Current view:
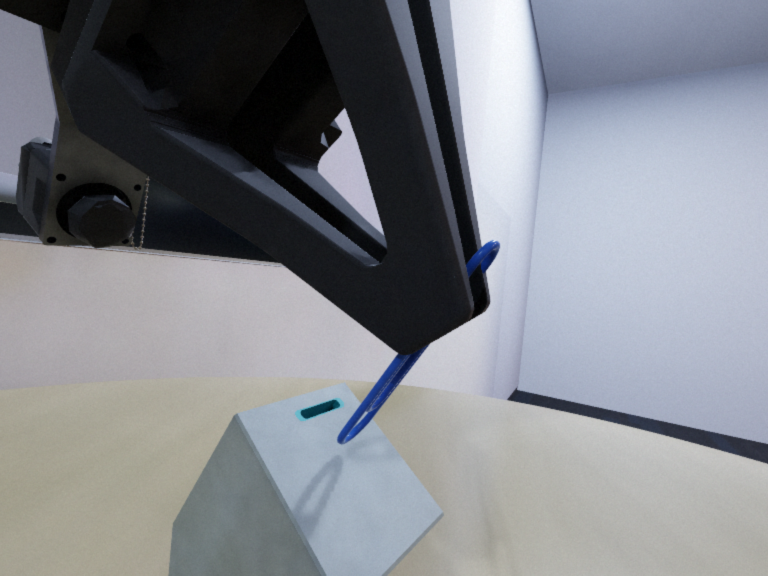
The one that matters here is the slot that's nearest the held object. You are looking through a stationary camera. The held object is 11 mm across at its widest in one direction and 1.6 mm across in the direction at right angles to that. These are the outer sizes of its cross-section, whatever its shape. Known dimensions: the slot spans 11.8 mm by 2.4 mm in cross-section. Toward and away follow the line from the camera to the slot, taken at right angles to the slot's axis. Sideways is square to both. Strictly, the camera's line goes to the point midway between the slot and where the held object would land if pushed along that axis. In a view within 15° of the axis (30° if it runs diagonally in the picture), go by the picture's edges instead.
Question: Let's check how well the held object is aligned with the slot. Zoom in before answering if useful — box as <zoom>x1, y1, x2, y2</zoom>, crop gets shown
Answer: <zoom>240, 320, 460, 540</zoom>
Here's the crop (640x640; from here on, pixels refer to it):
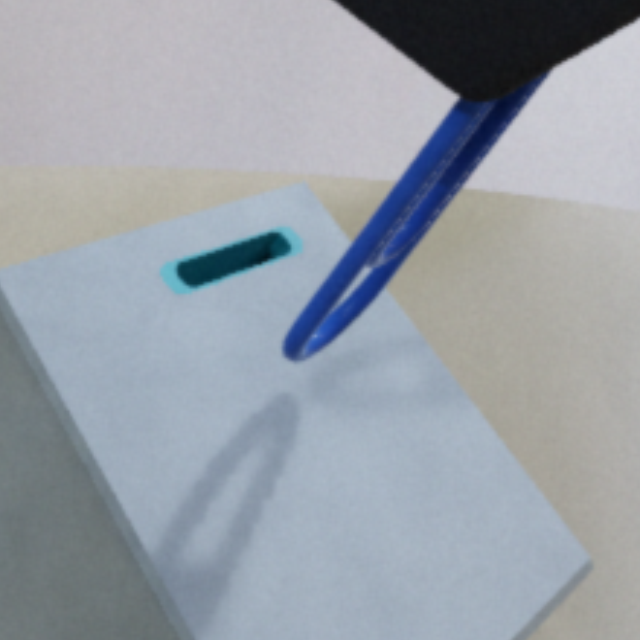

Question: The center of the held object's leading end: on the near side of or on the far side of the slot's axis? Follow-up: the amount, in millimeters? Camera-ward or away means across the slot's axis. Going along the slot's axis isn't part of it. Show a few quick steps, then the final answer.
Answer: Leading end at (307, 349), slot at (236, 258)
Gap along the axis ≈ 2.6 mm
Pushed straight in, it lands at (290, 371)
Its miss has a component of 55.2 px to the near side
Scale that way ≈ 9.67 px/mm
Offset = 55.2 / 9.67 = 5.7 mm
=> 5.7 mm to the near side

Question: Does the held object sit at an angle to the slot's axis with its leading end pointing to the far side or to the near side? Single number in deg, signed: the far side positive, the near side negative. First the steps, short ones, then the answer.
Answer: If it were straight, the held object would be seen about 47° from end-on
It's seen about 48° from end-on
Its rear end leans 48 - 47 = 1° to the far side, so its leading end points to the near side
=> -1

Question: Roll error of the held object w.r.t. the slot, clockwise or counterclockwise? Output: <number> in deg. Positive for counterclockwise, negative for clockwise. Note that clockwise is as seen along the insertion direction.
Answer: 7

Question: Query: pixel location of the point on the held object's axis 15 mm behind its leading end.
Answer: (414, 207)
